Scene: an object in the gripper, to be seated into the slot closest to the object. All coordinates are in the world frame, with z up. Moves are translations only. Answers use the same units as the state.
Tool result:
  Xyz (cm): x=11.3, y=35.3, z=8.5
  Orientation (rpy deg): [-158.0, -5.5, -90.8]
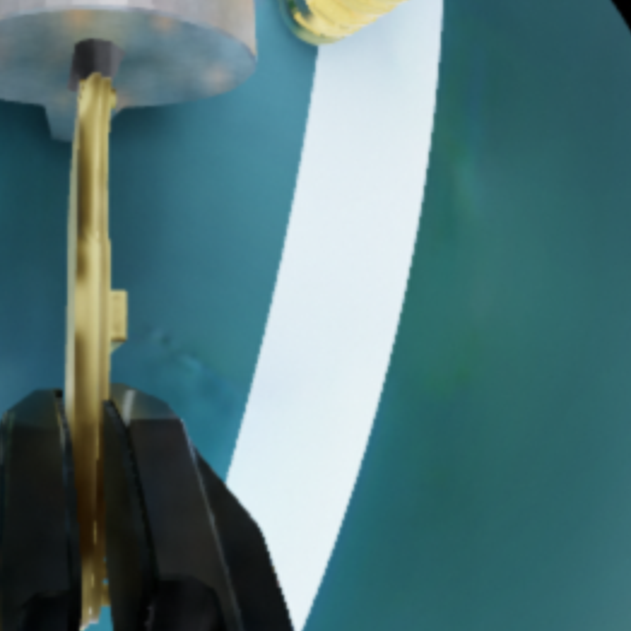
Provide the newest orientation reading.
[-158.0, -5.5, -90.8]
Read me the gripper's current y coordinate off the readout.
35.3
